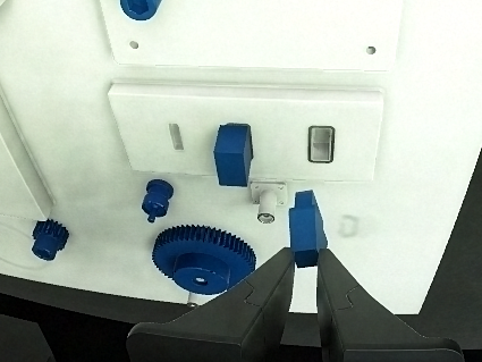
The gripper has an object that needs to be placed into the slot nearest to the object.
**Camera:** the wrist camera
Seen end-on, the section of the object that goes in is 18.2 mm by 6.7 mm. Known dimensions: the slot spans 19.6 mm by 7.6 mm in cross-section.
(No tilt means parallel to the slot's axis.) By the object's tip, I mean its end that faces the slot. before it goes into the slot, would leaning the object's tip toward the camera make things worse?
no
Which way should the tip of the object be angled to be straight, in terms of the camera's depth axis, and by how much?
Toward the camera, 8°
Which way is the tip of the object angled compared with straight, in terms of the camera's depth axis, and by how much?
Away from the camera, 8°
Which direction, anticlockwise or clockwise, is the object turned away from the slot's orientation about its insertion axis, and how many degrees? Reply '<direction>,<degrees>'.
anticlockwise,15
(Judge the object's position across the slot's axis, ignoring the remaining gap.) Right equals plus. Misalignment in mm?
-3.6 mm
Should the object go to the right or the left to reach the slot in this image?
The right
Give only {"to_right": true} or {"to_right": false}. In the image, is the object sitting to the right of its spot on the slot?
{"to_right": false}
